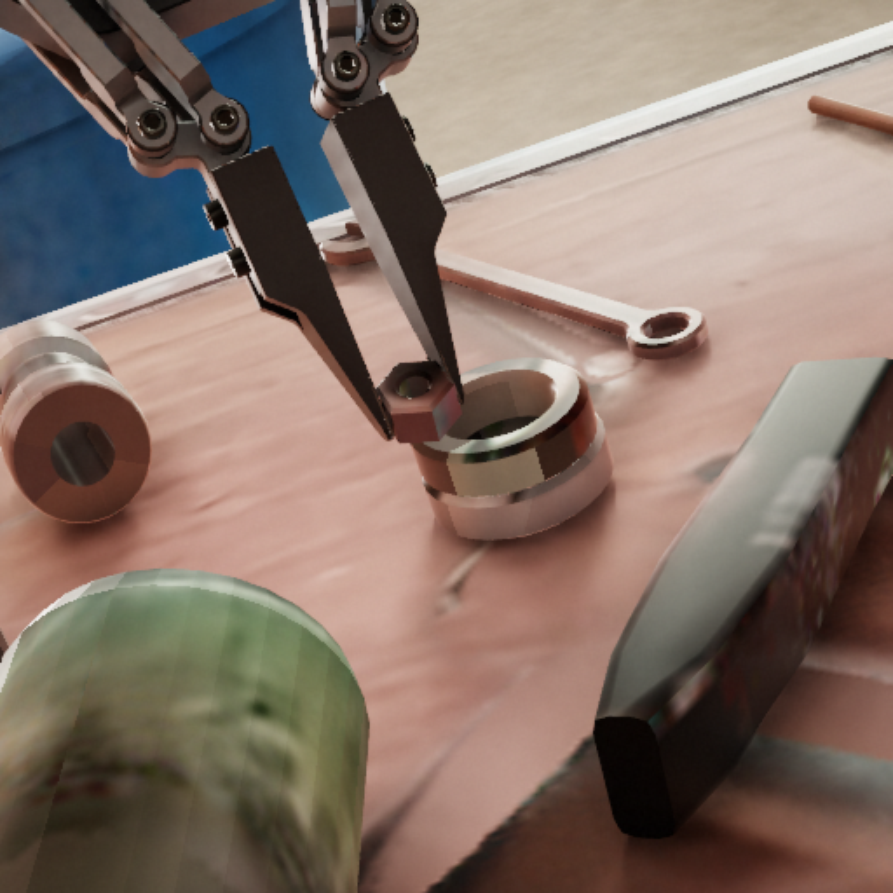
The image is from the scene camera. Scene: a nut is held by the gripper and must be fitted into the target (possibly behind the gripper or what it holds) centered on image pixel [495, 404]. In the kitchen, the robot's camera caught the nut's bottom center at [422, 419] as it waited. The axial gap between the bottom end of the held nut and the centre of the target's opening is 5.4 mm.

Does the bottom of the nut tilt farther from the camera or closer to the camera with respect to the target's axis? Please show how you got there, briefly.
Bottom at [422, 419]
10 mm back along its center line: [413, 384]
If it were straight, that would be at [408, 376]
The difference has a component of 6.7 px closer to the camera
At about 2.38 px/mm, that's 6.7 / 2.38 = 2.8 mm
Its rear end leans asin(2.8 / 10) = 16° that way, so its bottom points farther from the camera
Final answer: farther
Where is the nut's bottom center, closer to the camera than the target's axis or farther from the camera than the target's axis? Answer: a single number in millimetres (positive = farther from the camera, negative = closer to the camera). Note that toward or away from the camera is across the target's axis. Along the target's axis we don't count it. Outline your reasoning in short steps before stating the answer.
Bottom at [422, 419], target at [495, 404]
Gap along the axis ≈ 5.4 mm
Pushed straight in, it lands at [430, 441]
Its miss has a component of 16.4 px closer to the camera
Scale that way ≈ 2.44 px/mm
Offset = 16.4 / 2.44 = 6.7 mm
Final answer: -6.7
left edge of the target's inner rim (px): [435, 422]
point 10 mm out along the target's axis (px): [482, 362]
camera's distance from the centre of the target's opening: 34.1 cm
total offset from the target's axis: 16.2 mm
